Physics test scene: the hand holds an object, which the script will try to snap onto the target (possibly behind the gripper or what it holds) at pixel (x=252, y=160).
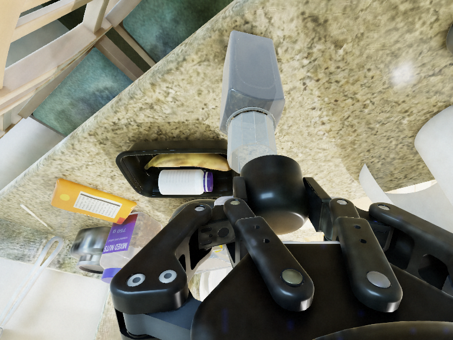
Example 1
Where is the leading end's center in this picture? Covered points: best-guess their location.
[270, 174]
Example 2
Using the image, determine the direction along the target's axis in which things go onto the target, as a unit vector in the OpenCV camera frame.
[0.03, -0.79, 0.61]
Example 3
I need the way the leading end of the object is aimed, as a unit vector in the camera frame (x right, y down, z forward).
[0.04, -0.79, 0.61]
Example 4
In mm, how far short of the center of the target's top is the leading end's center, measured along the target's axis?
13 mm
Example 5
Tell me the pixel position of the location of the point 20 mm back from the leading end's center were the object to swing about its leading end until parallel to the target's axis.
[272, 197]
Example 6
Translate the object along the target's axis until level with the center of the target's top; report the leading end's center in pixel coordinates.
[268, 161]
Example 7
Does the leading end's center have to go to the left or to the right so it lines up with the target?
Left
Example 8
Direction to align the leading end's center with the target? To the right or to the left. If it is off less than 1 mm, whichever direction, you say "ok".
Left
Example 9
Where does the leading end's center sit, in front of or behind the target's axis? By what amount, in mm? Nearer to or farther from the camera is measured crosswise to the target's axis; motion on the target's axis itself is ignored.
3 mm behind
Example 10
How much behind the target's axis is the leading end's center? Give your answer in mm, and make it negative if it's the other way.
3
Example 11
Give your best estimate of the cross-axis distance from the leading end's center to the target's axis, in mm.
13
